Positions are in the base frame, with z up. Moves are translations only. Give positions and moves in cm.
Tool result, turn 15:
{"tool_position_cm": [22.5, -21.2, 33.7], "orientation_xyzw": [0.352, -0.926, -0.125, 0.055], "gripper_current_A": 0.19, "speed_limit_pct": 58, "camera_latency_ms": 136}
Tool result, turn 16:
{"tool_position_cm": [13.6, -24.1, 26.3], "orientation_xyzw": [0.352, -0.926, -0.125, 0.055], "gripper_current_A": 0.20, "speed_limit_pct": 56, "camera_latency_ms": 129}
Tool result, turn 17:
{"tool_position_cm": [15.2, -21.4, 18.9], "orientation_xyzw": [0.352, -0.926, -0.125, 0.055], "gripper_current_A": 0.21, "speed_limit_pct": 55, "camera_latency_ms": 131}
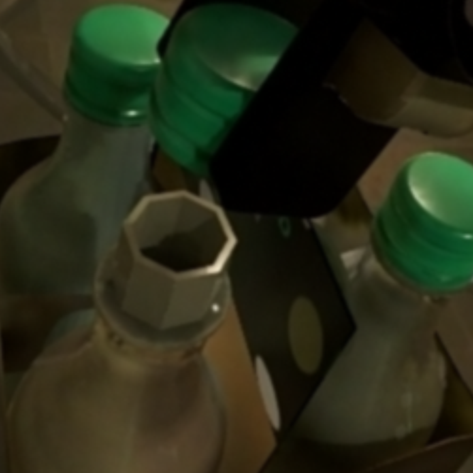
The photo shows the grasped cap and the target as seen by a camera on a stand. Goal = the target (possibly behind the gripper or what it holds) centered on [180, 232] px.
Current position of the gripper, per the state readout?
[15.2, -21.4, 18.9]
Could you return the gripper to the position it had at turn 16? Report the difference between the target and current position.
[-1.6, -2.7, 7.4]
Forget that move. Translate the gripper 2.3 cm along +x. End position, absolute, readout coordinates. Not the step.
[17.5, -21.4, 18.9]
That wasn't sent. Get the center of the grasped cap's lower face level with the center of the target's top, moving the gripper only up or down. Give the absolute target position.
[15.2, -21.4, 16.4]
